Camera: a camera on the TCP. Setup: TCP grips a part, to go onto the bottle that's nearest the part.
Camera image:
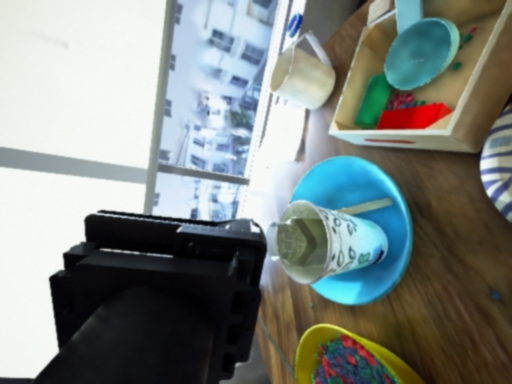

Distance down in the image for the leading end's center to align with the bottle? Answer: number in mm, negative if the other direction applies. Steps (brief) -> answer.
Leading end at (254, 242), bottle at (274, 240)
Gap along the axis ≈ 15.9 mm
Pushed straight on, it lands at (267, 242)
Its miss has a component of 2.0 px down in the image
Scale that way ≈ 0.98 px/mm
Offset = 2.0 / 0.98 = 2.0 mm
Final answer: -2.0
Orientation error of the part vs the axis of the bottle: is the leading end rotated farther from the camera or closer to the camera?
Farther
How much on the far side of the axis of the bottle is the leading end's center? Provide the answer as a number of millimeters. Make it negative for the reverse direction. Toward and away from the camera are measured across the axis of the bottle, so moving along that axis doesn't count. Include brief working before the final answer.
Leading end at (254, 242), bottle at (274, 240)
Gap along the axis ≈ 15.9 mm
Pushed straight on, it lands at (267, 242)
Its miss has a component of 7.1 px farther from the camera
Scale that way ≈ 0.48 px/mm
Offset = 7.1 / 0.48 = 14.8 mm
Final answer: 14.8
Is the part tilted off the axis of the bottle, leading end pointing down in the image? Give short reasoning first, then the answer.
Leading end at (254, 242)
10 mm back along its center line: (246, 244)
If it were straight, that would be at (245, 242)
The difference has a component of 1.6 px down in the image
At about 1.01 px/mm, that's 1.6 / 1.01 = 1.6 mm
Its back end leans asin(1.6 / 10) = 9° that way, so its leading end points up in the image
Final answer: No
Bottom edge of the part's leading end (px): (256, 264)
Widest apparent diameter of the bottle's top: 39 px
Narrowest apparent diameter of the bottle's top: 20 px
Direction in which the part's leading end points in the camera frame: [0.83, 0.01, 0.56]
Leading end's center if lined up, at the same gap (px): (260, 240)
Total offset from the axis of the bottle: 14.9 mm
